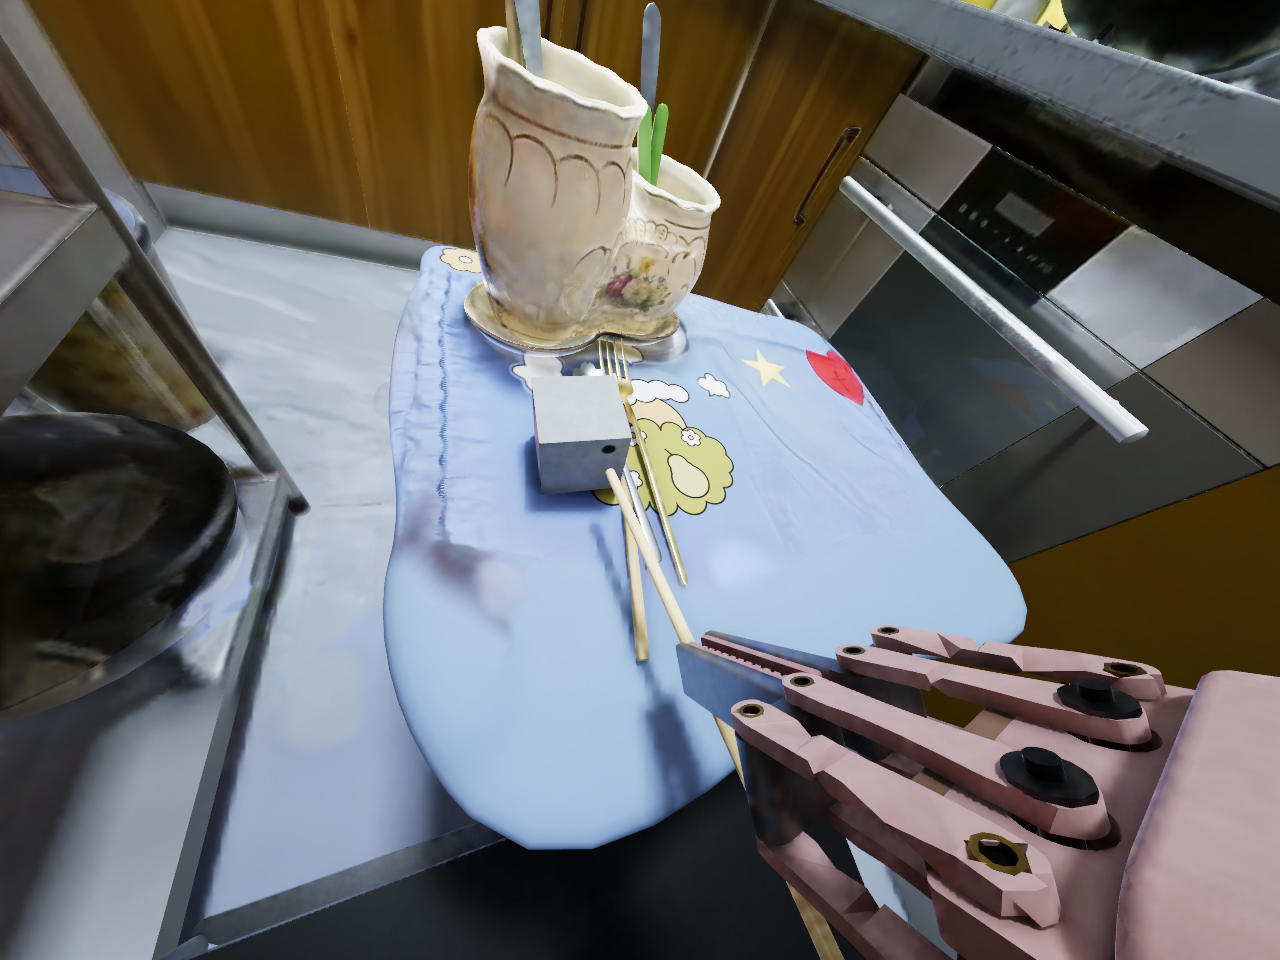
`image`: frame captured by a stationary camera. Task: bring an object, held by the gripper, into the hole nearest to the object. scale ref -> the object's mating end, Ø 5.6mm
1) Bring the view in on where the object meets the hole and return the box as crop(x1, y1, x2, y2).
crop(560, 420, 660, 520)
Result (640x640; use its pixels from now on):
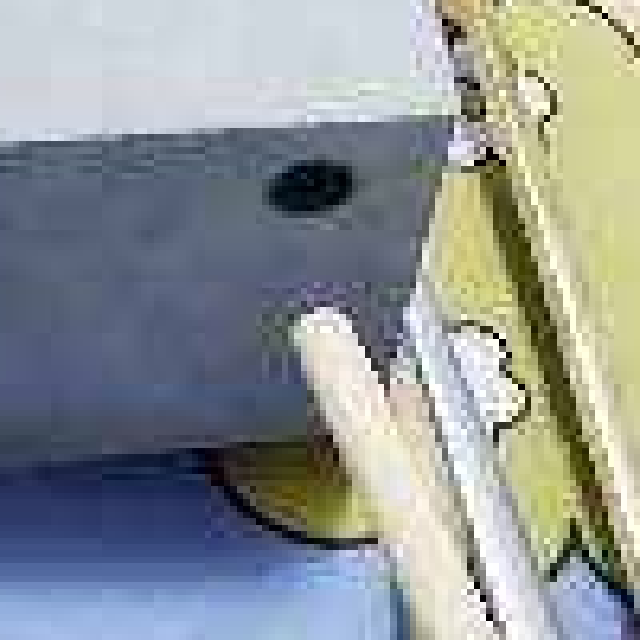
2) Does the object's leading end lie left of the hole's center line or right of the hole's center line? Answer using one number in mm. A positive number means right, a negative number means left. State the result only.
-2.3
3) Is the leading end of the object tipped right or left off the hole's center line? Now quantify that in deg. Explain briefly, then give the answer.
Leading end at (315, 324)
20 mm back along its center line: (400, 509)
If it were straight, that would be at (360, 520)
The difference has a component of 41.0 px right
At about 12.02 px/mm, that's 41.0 / 12.02 = 3.4 mm
Its tail end leans asin(3.4 / 20) = 10° that way, so its leading end points left
So: left, 10°
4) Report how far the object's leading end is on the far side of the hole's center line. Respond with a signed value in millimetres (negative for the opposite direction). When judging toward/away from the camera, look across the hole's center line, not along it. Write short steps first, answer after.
Leading end at (315, 324), hole at (311, 188)
Gap along the axis ≈ 10.2 mm
Pushed straight in, it lands at (294, 231)
Its miss has a component of 37.7 px away from the camera
Scale that way ≈ 6.62 px/mm
Offset = 37.7 / 6.62 = 5.7 mm
So: 5.7
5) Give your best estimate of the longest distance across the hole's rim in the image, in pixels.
82 px
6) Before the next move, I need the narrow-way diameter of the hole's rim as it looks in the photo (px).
48 px
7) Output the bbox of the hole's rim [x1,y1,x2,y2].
[271, 162, 351, 213]
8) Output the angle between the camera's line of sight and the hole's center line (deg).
54°
